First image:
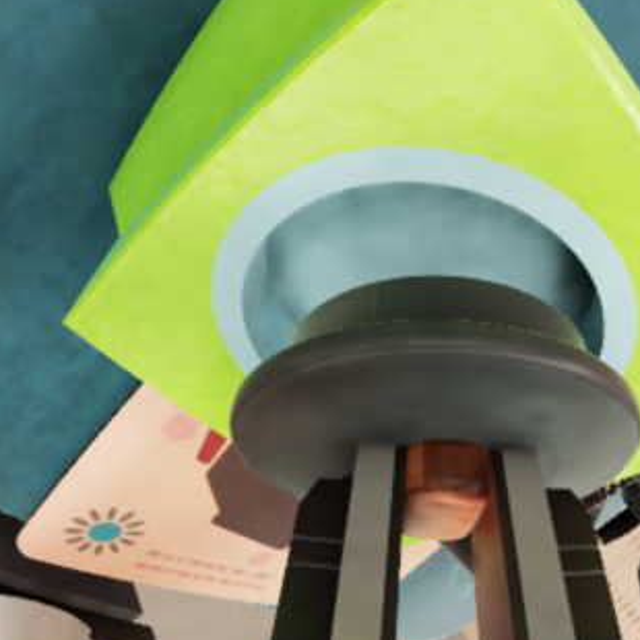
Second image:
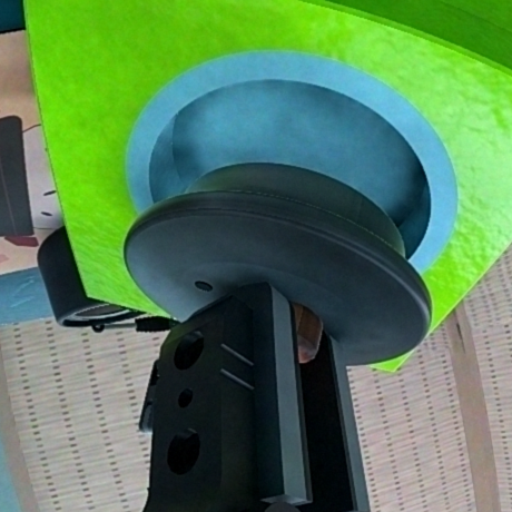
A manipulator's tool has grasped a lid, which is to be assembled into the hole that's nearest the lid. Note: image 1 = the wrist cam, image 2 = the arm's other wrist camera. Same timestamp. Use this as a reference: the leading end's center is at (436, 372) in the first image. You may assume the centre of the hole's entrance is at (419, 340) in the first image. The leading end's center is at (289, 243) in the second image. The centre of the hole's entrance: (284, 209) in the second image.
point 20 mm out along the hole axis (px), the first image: (404, 435)
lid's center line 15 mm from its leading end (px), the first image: (435, 456)
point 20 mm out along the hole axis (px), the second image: (266, 281)
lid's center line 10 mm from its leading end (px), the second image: (277, 283)
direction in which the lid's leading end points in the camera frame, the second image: [0.21, -0.89, 0.40]
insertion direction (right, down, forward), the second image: [0.13, -0.83, 0.54]
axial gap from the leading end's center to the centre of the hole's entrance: 7.0 mm
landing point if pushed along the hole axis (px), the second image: (294, 220)
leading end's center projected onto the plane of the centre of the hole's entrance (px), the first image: (440, 341)
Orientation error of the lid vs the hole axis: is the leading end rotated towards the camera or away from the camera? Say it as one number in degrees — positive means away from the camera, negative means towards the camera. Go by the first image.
-8
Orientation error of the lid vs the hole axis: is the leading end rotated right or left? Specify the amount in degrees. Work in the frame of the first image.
5° left
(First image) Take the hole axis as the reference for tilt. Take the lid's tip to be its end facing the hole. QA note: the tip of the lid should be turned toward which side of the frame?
Right
